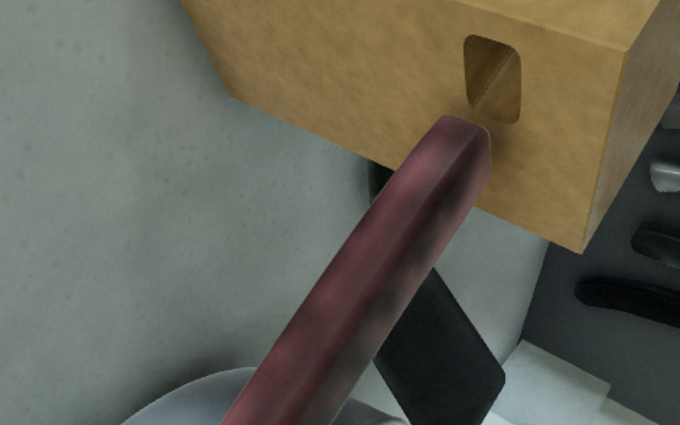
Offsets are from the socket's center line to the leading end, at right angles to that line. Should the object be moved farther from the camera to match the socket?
Yes

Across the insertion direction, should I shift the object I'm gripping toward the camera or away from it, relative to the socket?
I should shift it away from the camera.

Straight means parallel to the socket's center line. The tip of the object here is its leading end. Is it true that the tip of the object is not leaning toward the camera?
No

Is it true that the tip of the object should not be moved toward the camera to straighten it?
Yes

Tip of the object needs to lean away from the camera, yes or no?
Yes

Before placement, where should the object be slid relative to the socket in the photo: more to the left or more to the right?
It should be slid more to the left.

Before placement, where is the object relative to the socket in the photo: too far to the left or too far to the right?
It's too far to the right.

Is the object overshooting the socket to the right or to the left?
right
